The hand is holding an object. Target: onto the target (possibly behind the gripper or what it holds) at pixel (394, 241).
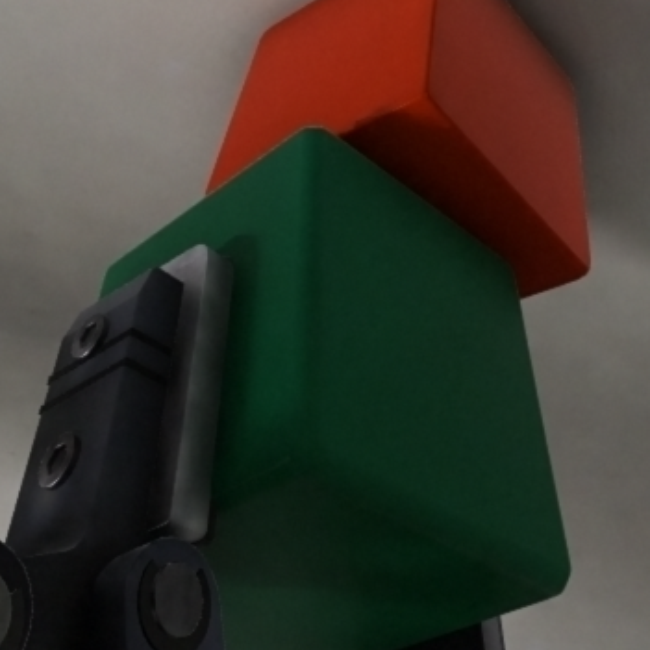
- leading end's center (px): (310, 263)
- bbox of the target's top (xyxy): [197, 92, 595, 352]
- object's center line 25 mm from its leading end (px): (307, 403)
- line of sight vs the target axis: 51°
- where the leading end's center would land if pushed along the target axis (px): (315, 239)
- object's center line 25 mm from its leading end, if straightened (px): (282, 402)
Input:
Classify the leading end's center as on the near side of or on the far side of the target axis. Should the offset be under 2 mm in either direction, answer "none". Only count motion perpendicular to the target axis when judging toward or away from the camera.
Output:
far side
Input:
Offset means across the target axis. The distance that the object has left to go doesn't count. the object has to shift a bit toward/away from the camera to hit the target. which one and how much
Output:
toward, 3 mm
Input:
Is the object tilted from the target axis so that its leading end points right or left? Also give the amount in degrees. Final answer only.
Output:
8° left
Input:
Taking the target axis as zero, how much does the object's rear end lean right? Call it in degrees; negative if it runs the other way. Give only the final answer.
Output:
8
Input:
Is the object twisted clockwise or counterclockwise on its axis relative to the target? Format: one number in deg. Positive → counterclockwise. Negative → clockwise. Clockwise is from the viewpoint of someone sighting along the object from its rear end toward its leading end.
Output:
4
